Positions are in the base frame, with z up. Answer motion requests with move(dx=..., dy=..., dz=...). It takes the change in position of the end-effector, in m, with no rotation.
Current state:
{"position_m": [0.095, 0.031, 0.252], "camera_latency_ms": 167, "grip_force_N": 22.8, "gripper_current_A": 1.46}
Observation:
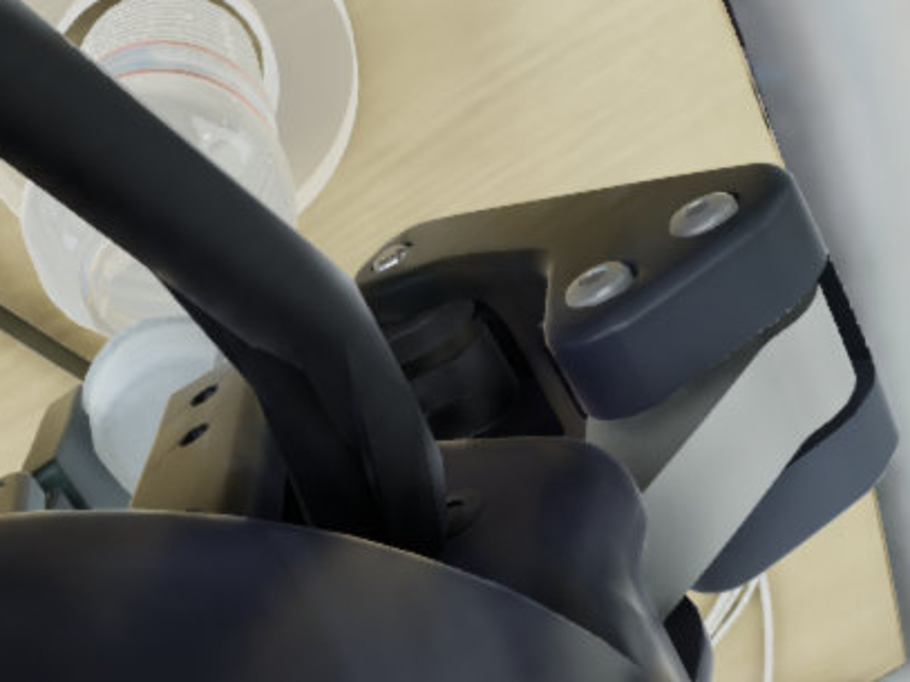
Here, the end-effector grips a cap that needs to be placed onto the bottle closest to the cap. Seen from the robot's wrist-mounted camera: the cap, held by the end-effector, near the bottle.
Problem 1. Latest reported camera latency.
167 ms
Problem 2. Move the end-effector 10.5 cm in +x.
move(dx=0.105, dy=0.000, dz=0.000)
